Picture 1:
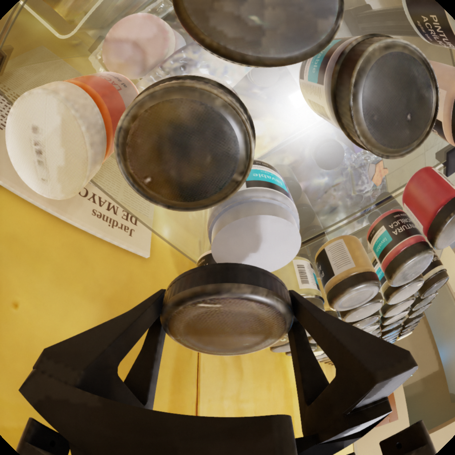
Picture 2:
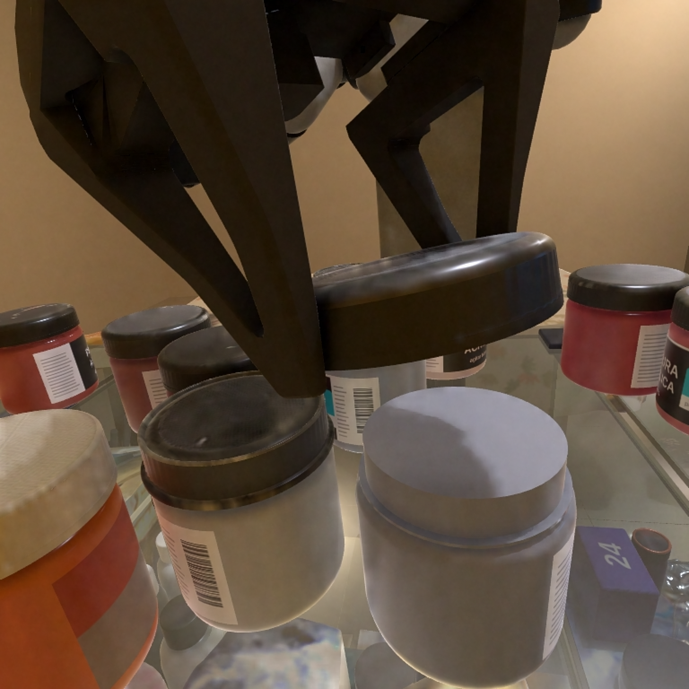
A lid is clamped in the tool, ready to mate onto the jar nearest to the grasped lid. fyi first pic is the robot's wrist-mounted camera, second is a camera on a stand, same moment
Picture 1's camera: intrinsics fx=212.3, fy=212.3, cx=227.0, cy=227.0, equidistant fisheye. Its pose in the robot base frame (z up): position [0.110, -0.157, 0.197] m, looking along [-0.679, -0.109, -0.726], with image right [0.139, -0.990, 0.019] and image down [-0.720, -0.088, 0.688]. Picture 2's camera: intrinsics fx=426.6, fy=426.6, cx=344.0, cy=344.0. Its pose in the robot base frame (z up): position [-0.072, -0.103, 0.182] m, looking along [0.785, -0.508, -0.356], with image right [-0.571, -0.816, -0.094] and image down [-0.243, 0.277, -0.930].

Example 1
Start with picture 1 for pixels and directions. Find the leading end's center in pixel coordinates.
(227, 308)

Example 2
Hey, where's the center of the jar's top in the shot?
(256, 249)

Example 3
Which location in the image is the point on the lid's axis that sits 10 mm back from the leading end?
(227, 324)

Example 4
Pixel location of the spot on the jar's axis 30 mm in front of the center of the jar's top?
(262, 288)

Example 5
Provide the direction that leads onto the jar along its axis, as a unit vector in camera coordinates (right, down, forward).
[-0.02, -0.69, 0.73]

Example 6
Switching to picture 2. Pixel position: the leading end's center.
(411, 321)

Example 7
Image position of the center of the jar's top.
(459, 431)

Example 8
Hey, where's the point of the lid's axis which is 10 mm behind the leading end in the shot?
(403, 282)

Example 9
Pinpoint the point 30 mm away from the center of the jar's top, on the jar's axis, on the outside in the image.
(459, 342)

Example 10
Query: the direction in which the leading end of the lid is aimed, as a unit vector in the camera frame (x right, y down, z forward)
[0.23, 0.95, 0.22]

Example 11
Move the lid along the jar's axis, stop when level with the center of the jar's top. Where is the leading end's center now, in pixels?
(417, 461)

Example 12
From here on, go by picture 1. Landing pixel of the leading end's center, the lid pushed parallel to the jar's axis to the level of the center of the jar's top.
(225, 250)

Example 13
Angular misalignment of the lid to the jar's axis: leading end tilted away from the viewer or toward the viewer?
away

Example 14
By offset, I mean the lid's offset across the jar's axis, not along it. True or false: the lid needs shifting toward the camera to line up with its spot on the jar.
False

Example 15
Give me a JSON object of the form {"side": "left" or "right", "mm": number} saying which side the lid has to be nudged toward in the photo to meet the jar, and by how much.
{"side": "right", "mm": 21}

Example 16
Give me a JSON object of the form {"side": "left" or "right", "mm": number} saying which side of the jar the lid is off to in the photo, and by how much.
{"side": "left", "mm": 21}

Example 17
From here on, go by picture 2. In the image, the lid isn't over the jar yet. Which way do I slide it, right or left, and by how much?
Right, 12 mm

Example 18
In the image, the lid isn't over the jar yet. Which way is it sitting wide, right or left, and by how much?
Left, 12 mm
